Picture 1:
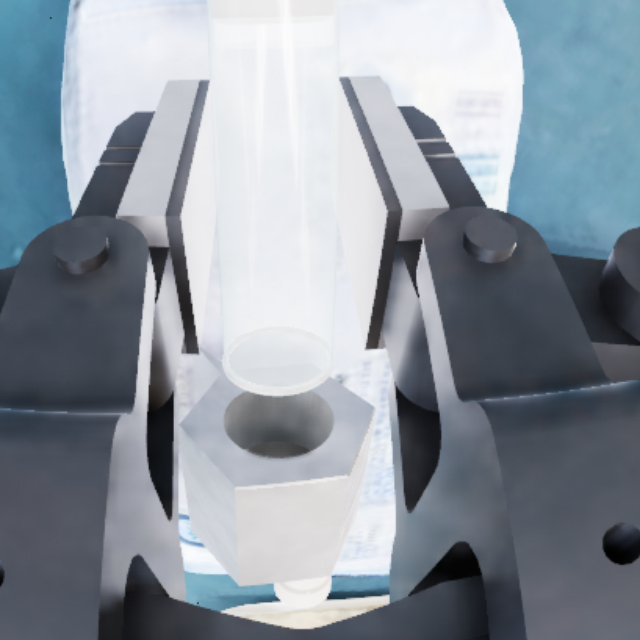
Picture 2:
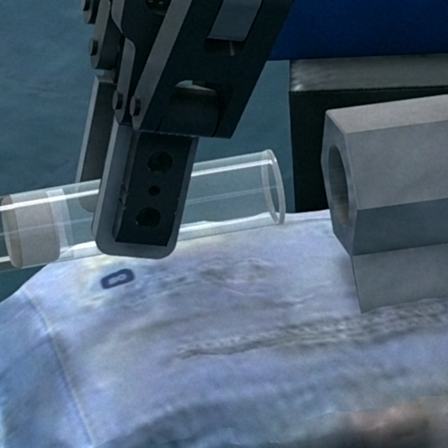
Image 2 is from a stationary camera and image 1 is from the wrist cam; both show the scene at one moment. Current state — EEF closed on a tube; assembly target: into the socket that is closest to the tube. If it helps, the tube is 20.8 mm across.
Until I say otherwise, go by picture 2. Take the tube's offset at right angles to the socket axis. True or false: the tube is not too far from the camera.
True
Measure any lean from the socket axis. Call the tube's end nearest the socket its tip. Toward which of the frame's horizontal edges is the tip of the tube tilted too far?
Toward the top edge
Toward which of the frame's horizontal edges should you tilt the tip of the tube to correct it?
Toward the bottom edge
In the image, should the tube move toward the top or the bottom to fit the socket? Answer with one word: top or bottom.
bottom
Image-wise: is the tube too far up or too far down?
Too far up
